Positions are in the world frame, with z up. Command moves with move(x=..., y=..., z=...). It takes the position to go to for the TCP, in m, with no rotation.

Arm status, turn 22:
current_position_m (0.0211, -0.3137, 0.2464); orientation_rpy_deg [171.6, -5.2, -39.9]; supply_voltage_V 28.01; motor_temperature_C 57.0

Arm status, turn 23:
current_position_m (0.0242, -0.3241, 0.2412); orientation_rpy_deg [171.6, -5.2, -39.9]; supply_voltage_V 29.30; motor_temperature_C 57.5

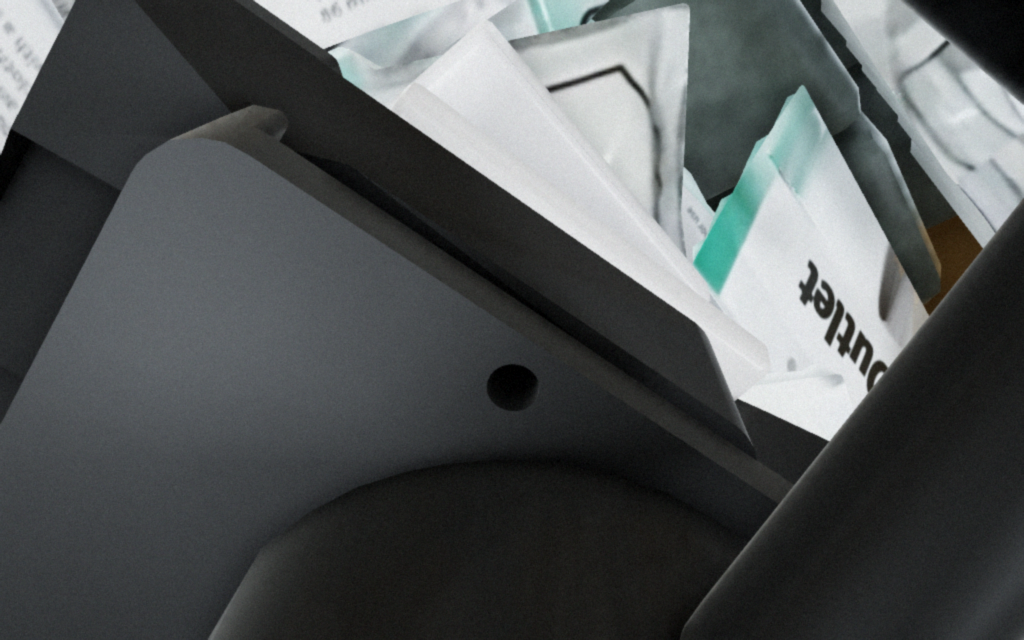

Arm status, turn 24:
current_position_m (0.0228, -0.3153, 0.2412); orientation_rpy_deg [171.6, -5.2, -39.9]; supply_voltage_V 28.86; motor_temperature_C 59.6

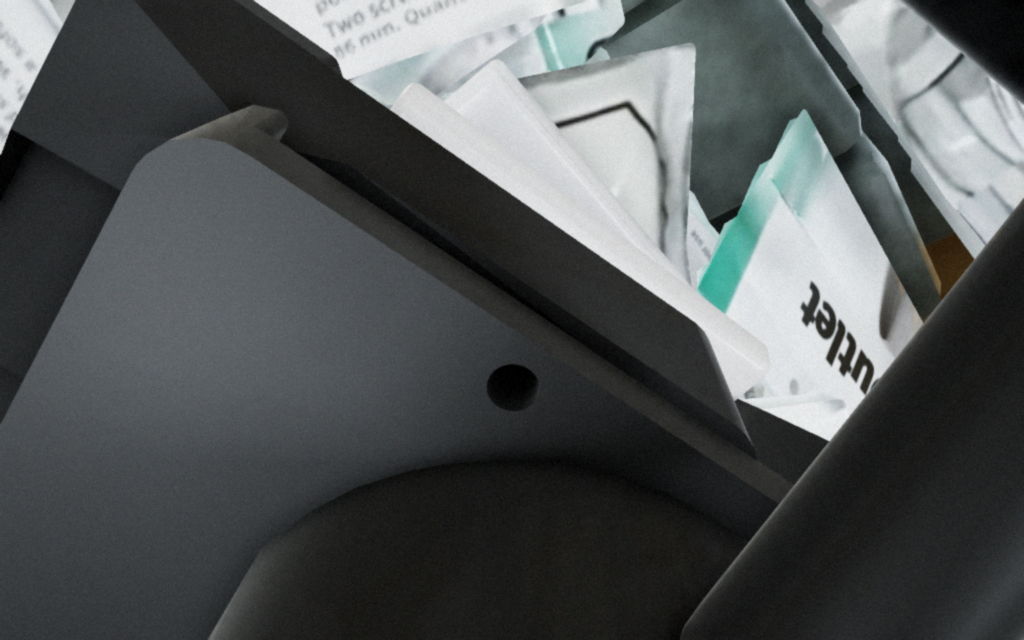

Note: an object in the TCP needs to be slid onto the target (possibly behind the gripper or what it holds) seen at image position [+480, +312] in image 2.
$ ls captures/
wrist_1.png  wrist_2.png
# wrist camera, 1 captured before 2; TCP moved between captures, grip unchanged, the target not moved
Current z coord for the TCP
0.2412

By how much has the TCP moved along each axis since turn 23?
(-0.0014, 0.0088, 0.0000)

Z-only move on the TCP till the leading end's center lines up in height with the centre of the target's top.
move(x=0.0228, y=-0.3153, z=0.2075)
